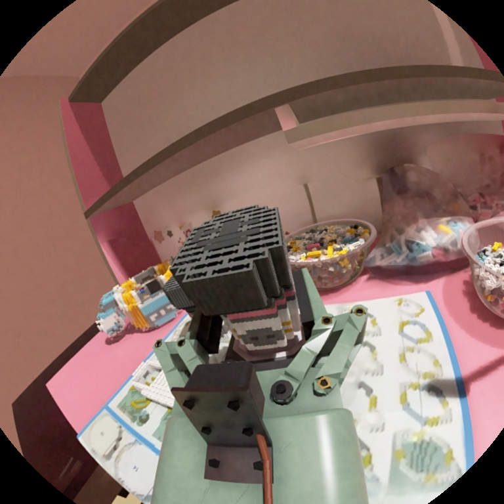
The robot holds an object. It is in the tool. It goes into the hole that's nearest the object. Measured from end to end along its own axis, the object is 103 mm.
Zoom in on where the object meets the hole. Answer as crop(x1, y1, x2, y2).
crop(130, 200, 350, 420)
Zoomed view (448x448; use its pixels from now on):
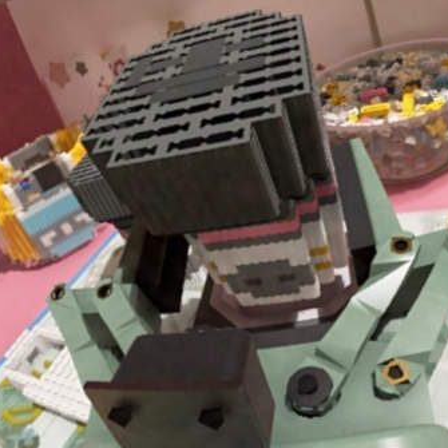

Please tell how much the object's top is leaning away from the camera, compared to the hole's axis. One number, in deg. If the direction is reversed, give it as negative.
-13.0

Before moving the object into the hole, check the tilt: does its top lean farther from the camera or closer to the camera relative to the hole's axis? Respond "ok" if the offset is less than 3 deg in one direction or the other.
Closer

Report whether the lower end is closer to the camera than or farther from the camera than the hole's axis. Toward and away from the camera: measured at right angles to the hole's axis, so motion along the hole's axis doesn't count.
Closer

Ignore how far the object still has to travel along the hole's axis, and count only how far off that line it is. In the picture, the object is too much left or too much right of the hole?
Too much left

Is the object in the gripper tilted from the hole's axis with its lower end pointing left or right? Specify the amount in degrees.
Left, 0.4 deg

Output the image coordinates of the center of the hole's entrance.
(289, 267)

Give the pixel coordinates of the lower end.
(281, 254)

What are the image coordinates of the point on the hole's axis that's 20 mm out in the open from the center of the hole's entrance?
(276, 236)

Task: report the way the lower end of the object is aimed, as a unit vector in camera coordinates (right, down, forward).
[0.28, 0.81, 0.52]

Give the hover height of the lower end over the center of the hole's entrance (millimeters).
12.3 mm

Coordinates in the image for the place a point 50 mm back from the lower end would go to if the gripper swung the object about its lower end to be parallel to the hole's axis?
(244, 163)

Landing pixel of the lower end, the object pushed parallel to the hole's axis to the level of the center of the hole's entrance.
(289, 273)
